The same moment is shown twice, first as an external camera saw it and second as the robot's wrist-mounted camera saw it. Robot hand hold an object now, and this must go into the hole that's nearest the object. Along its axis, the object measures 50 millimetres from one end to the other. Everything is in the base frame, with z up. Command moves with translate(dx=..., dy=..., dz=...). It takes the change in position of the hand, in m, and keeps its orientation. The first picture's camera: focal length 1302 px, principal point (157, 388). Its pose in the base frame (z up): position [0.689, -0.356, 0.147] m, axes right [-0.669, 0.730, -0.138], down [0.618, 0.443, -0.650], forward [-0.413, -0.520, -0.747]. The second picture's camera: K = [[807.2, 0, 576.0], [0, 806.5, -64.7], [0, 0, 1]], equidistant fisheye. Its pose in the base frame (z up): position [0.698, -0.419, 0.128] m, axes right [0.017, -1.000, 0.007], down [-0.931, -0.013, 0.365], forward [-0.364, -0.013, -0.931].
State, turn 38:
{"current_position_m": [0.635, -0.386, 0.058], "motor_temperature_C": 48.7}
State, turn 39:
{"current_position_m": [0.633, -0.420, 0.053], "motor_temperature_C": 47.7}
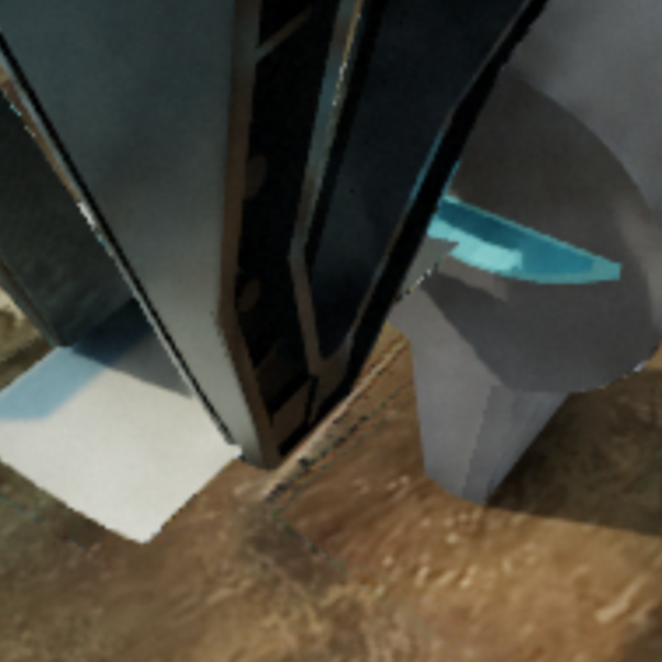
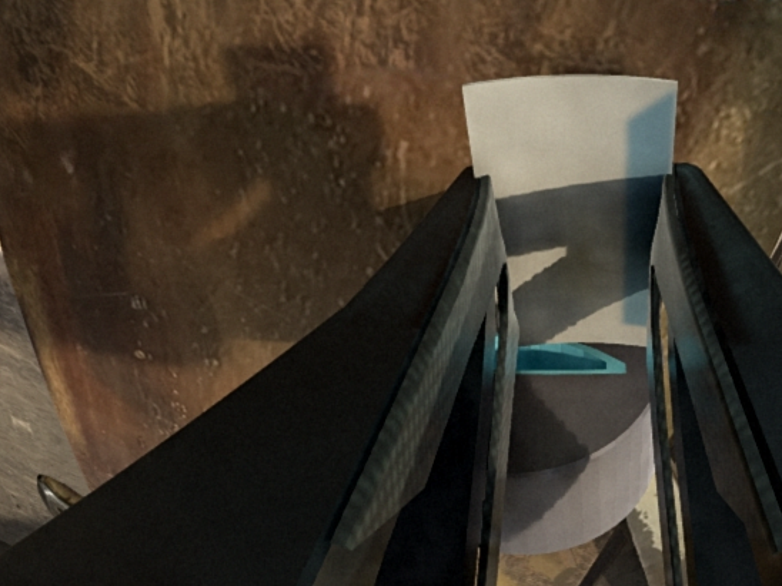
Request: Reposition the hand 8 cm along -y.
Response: translate(dx=0.000, dy=-0.080, dz=0.000)

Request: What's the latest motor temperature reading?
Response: 47.7 C

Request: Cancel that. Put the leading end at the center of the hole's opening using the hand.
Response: translate(dx=-0.005, dy=0.010, dz=-0.003)
